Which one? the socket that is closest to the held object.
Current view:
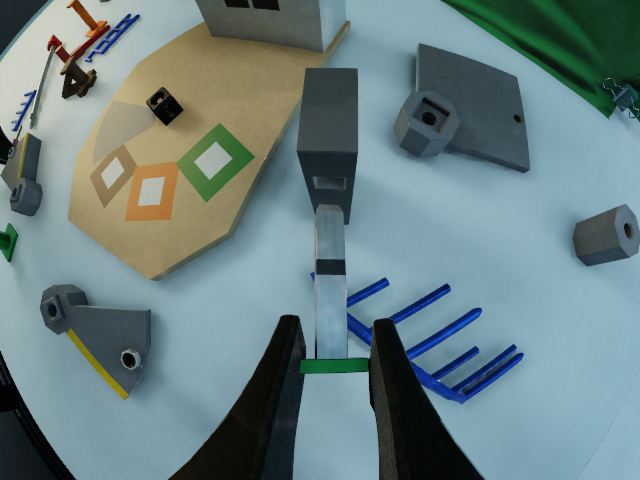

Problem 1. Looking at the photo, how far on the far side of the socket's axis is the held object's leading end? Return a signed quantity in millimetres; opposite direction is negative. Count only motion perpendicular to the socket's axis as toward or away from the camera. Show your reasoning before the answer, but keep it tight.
Leading end at (328,208), socket at (329,183)
Gap along the axis ≈ 10.6 mm
Pushed straight in, it lands at (329,185)
Its miss has a component of 2.2 px away from the camera
Scale that way ≈ 0.88 px/mm
Offset = 2.2 / 0.88 = 2.5 mm
Answer: 2.5

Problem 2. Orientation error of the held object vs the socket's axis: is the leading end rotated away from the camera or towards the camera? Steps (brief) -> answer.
If it were straight, the held object would be seen about 73° from end-on
It's seen about 62° from end-on
Its tail end leans 73 - 62 = 11° towards the camera, so its leading end points away from the camera
Answer: away

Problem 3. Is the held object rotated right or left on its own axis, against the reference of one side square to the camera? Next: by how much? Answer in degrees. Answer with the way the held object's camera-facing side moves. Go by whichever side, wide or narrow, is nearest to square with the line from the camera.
right, 6°

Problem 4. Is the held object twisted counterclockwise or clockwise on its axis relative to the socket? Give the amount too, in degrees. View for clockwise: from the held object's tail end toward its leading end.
clockwise, 8°

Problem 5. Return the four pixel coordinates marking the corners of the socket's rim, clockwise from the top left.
(313,176), (345,177), (344,189), (315,188)

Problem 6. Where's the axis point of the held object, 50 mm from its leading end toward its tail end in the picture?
(330,330)

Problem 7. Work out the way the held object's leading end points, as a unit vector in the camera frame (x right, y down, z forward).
[-0.01, -0.93, 0.37]

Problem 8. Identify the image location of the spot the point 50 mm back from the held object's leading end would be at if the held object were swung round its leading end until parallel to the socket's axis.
(321,329)

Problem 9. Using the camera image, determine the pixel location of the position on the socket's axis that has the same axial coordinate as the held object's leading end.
(328,207)
